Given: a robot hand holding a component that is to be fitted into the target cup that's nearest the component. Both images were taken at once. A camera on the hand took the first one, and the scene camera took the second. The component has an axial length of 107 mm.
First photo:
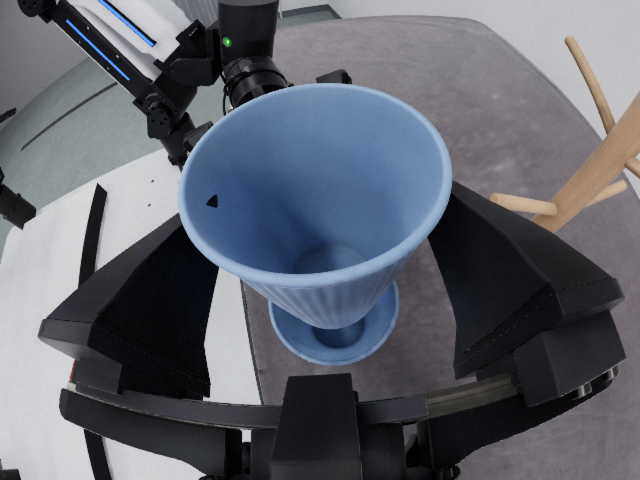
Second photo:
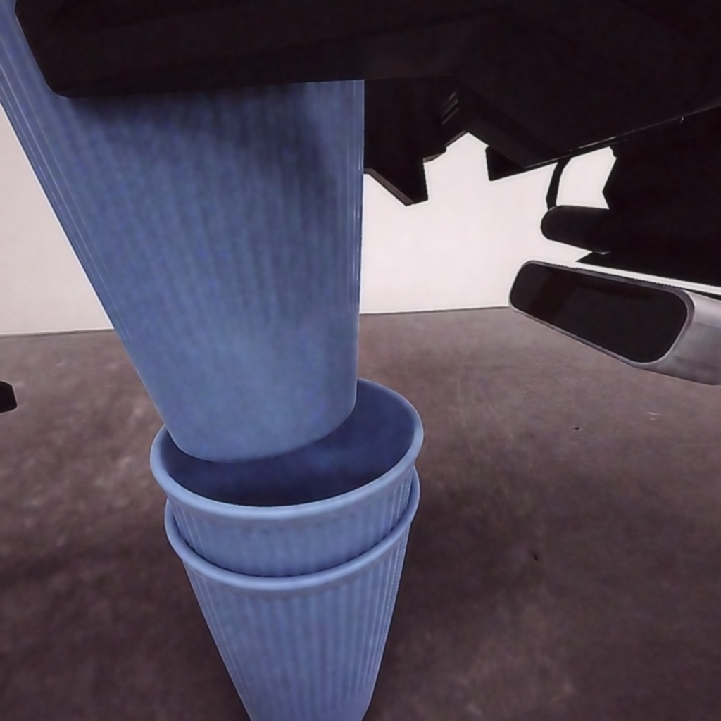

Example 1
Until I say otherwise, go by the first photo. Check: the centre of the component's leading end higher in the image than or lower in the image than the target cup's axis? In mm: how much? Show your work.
Leading end at [331, 285], target cup at [333, 298]
Gap along the axis ≈ 4.2 mm
Pushed straight in, it lands at [331, 286]
Its miss has a component of 11.8 px up in the image
Scale that way ≈ 1.55 px/mm
Offset = 11.8 / 1.55 = 7.6 mm
Final answer: higher, 7.6 mm

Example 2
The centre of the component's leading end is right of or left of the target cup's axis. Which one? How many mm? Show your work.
Leading end at [331, 285], target cup at [333, 298]
Gap along the axis ≈ 4.2 mm
Pushed straight in, it lands at [331, 286]
Its miss has a component of 1.2 px left
Scale that way ≈ 1.61 px/mm
Offset = 1.2 / 1.61 = 0.7 mm
Final answer: left, 0.7 mm
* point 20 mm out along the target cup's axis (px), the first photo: [331, 290]
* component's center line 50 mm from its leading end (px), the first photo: [324, 245]
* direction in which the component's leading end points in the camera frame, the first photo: [0.10, 0.50, 0.86]
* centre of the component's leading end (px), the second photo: [269, 409]
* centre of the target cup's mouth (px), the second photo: [294, 419]
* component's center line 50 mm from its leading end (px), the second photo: [234, 245]
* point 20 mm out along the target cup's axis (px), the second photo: [290, 362]
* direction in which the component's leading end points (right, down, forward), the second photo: [0.10, 0.93, 0.36]
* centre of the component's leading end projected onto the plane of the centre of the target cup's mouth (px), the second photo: [270, 421]
